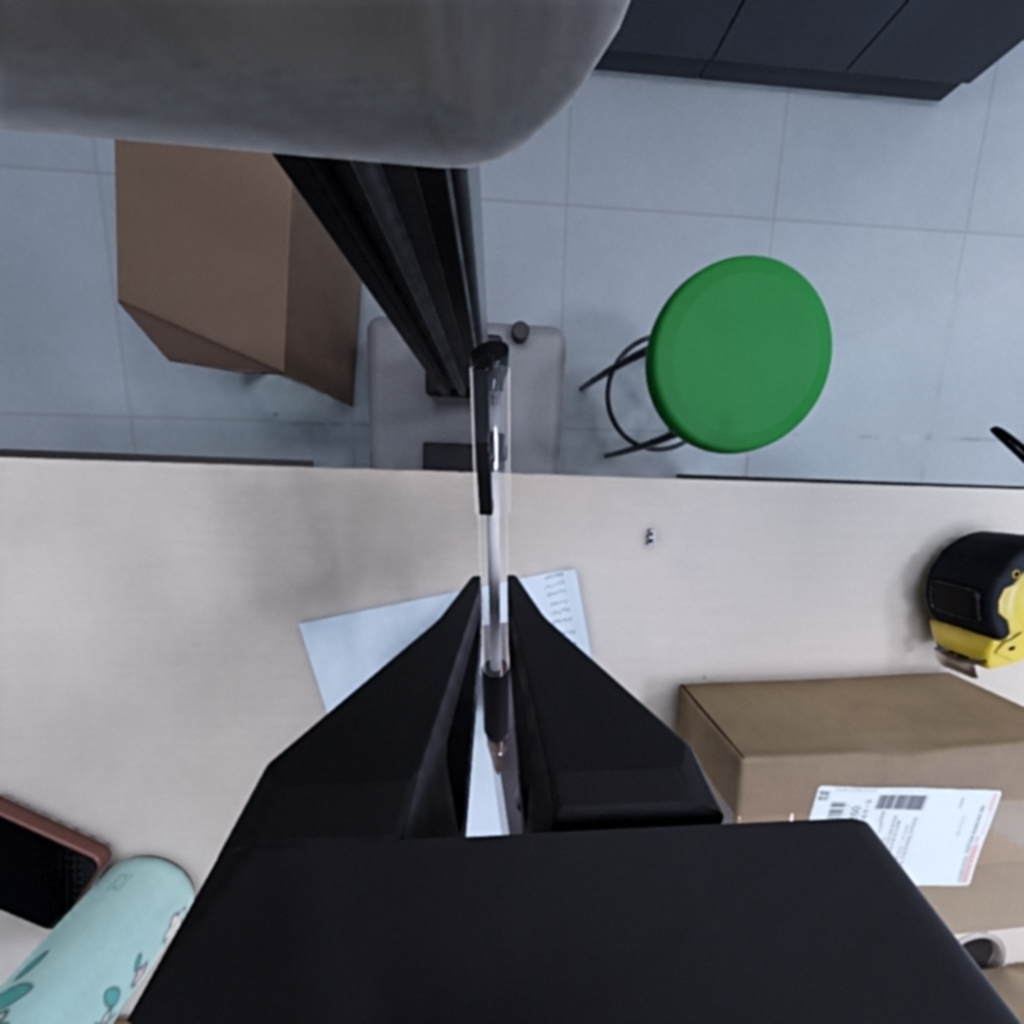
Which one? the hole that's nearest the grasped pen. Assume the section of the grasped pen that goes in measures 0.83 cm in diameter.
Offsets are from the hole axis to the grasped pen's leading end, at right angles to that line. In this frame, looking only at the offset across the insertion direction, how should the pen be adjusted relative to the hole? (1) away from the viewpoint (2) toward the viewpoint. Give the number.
2
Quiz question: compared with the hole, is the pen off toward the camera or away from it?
Away from it
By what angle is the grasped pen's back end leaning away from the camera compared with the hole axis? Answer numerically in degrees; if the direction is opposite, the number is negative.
13
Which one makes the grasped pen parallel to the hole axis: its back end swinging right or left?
right
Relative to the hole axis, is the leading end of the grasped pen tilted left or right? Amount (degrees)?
3 deg right
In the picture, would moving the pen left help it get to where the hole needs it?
No
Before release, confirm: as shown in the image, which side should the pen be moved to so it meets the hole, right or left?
Right
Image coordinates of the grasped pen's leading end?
(497, 774)
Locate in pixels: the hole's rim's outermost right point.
(543, 799)
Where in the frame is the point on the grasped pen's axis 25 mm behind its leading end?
(496, 727)
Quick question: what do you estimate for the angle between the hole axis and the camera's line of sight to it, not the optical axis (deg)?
20
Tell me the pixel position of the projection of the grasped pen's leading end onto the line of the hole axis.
(529, 796)
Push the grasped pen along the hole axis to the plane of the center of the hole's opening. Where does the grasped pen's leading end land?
(497, 775)
